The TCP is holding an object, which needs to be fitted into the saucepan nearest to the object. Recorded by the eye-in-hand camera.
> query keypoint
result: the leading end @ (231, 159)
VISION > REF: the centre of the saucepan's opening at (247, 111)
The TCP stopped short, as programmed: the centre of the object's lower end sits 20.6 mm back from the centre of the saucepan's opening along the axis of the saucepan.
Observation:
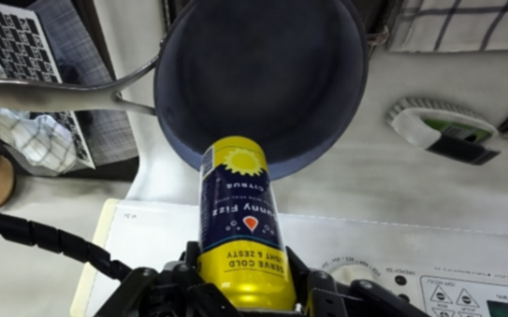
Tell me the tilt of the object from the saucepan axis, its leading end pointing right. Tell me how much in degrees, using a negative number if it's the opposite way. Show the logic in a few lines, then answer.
Leading end at (231, 159)
50 mm back along its center line: (235, 198)
If it were straight, that would be at (226, 198)
The difference has a component of 8.6 px right
At about 1.28 px/mm, that's 8.6 / 1.28 = 6.7 mm
Its rear end leans asin(6.7 / 50) = 8° that way, so its leading end points left
=> -8
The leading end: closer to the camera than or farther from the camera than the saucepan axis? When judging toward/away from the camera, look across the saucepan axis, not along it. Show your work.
Leading end at (231, 159), saucepan at (247, 111)
Gap along the axis ≈ 20.6 mm
Pushed straight in, it lands at (233, 146)
Its miss has a component of 35.9 px farther from the camera
Scale that way ≈ 1.03 px/mm
Offset = 35.9 / 1.03 = 34.9 mm
=> farther
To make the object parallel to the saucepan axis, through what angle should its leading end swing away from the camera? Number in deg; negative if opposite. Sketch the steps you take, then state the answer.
If it were straight, the object would be seen about 37° from end-on
It's seen about 37° from end-on
Its rear end leans 37 - 37 = 0°
=> 0
